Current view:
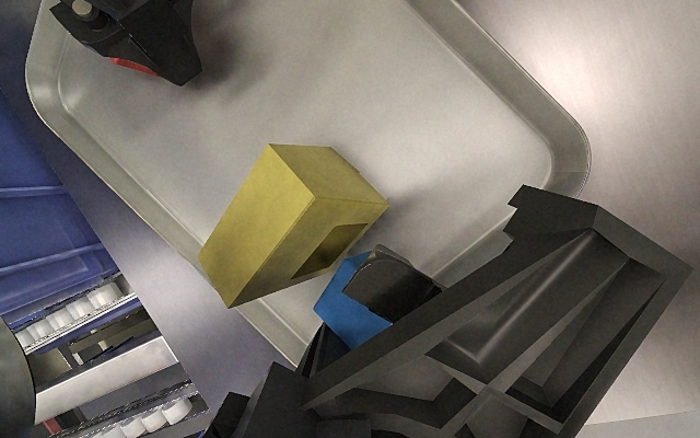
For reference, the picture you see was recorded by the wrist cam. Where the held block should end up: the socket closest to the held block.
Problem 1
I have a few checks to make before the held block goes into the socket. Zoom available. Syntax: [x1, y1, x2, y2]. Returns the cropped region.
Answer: [260, 180, 410, 330]
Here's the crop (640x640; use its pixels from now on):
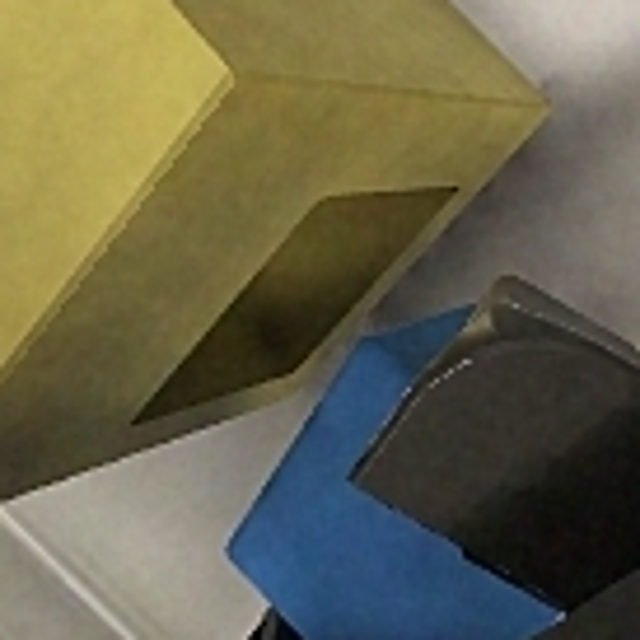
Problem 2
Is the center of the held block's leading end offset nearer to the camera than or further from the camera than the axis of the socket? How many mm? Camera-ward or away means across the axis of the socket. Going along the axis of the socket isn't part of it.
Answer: Unclear from this view: somewhere between 1.0 mm further and 11.0 mm further. I'd look again from closer, or from another side.
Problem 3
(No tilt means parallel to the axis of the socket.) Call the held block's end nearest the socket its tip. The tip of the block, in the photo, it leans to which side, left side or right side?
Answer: left
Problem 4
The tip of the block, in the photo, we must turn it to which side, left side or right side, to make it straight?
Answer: right
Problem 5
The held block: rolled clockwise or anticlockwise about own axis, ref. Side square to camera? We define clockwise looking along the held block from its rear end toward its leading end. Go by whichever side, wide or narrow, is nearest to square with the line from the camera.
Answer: Anticlockwise
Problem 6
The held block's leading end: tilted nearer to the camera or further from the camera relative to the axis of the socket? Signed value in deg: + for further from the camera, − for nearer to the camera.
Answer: 5
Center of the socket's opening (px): (305, 299)
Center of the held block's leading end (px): (354, 417)
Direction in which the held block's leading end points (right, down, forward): [-0.72, -0.58, 0.37]
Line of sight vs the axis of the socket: 74 deg
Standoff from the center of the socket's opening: 15.4 mm
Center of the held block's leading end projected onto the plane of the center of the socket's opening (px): (287, 334)
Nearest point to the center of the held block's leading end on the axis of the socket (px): (376, 384)
